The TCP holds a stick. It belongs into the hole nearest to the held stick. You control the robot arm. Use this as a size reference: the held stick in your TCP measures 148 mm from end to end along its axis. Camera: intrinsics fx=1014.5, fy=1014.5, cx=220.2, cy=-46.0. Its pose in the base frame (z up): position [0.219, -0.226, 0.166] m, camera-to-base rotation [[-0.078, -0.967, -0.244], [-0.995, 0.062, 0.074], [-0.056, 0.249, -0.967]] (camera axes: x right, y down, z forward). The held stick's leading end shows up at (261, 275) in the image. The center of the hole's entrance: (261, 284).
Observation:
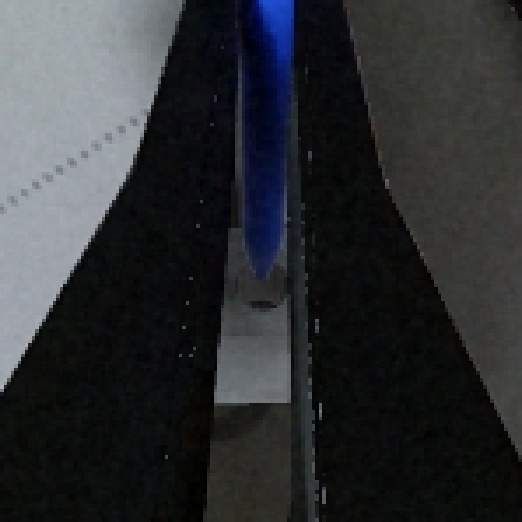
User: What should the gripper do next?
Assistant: It's lined up and straight, so slide it straight in.

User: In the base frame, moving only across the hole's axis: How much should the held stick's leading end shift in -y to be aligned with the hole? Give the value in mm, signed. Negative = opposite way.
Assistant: 0

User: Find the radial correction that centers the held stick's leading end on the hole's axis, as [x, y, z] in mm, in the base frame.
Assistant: [-0.1, -0.1, 0.2]

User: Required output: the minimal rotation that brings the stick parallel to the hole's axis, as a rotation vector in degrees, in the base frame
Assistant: [0, 0, 0]

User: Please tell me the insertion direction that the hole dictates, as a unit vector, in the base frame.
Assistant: [-0.82, 0.08, -0.57]

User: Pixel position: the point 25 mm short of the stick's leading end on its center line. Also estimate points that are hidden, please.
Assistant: (263, 198)

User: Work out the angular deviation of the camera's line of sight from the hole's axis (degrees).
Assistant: 23

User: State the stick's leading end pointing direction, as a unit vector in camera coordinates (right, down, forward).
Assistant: [0.02, 0.65, 0.76]

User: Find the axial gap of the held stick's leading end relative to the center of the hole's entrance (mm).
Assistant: 3

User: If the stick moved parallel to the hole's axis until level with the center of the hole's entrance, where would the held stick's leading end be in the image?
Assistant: (261, 282)

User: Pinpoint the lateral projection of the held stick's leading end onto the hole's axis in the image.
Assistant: (262, 277)
